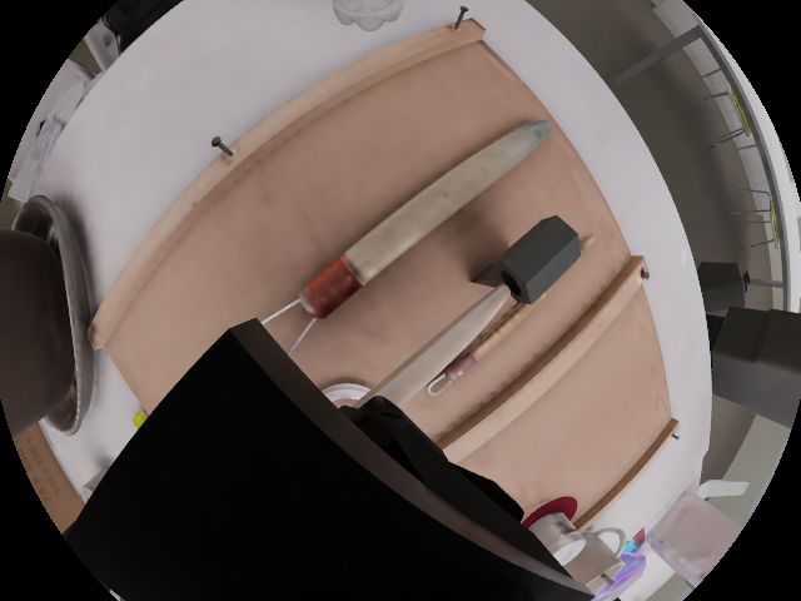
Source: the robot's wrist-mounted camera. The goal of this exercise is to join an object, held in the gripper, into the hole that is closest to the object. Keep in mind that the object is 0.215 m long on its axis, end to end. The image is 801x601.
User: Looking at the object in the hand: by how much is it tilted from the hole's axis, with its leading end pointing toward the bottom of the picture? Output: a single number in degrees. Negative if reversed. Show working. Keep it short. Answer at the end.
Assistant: Leading end at (507, 288)
50 mm back along its center line: (432, 358)
If it were straight, that would be at (428, 354)
The difference has a component of 5.7 px toward the bottom of the picture
At about 2.18 px/mm, that's 5.7 / 2.18 = 2.6 mm
Its rear end leans asin(2.6 / 50) = 3° that way, so its leading end points toward the top of the picture
=> -3

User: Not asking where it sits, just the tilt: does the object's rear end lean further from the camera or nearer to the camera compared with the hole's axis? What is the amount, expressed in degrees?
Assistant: Nearer, 8 deg

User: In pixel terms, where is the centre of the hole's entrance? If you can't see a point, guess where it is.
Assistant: (511, 283)

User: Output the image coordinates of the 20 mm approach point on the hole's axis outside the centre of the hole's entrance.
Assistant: (481, 309)

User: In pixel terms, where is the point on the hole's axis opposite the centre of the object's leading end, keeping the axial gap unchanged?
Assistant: (506, 287)

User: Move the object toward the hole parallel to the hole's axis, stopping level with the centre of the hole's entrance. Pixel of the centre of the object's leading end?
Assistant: (511, 284)
